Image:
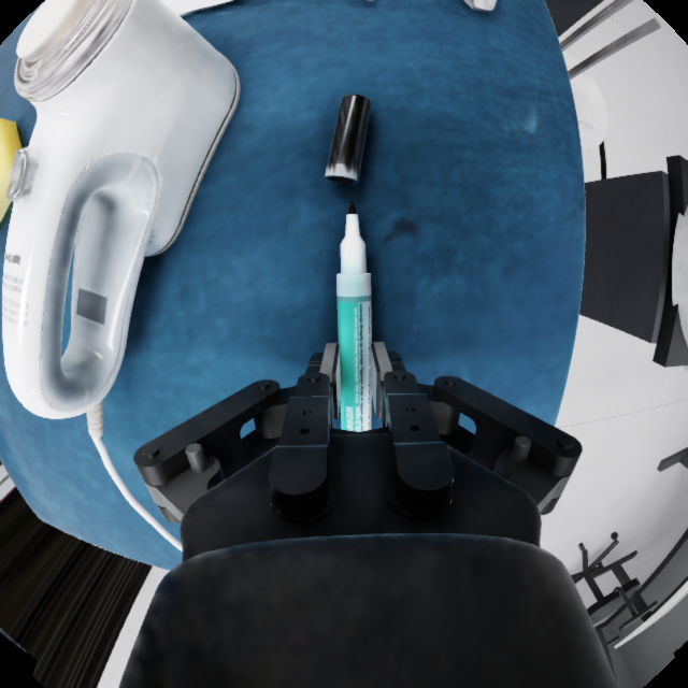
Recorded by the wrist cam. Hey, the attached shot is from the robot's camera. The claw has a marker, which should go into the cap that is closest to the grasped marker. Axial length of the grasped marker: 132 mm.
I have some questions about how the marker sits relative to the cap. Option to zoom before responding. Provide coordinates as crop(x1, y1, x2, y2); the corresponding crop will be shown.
crop(300, 140, 410, 250)
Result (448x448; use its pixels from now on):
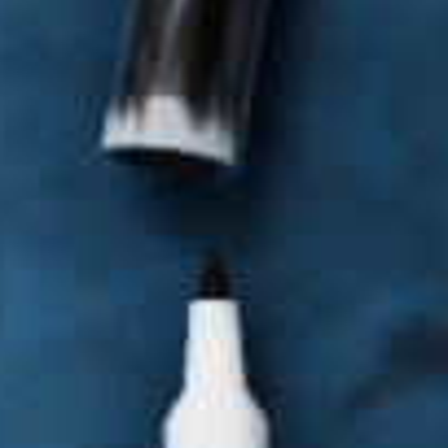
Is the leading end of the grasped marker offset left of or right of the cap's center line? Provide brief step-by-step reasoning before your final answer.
Leading end at (211, 254), cap at (169, 163)
Gap along the axis ≈ 10.1 mm
Pushed straight in, it lands at (226, 172)
Its miss has a component of 57.2 px right
Scale that way ≈ 8.73 px/mm
Offset = 57.2 / 8.73 = 6.6 mm
So: right
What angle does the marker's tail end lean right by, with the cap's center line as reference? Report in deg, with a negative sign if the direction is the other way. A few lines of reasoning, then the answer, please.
Leading end at (211, 254)
20 mm back along its center line: (216, 422)
If it were straight, that would be at (183, 420)
The difference has a component of 32.5 px right
At about 8.72 px/mm, that's 32.5 / 8.72 = 3.7 mm
Its tail end leans asin(3.7 / 20) = 11° that way, so its leading end points left
So: +11
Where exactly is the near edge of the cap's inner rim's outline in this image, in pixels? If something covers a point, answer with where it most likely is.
(170, 152)
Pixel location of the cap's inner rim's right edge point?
(223, 172)
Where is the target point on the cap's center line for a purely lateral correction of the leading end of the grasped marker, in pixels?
(155, 245)
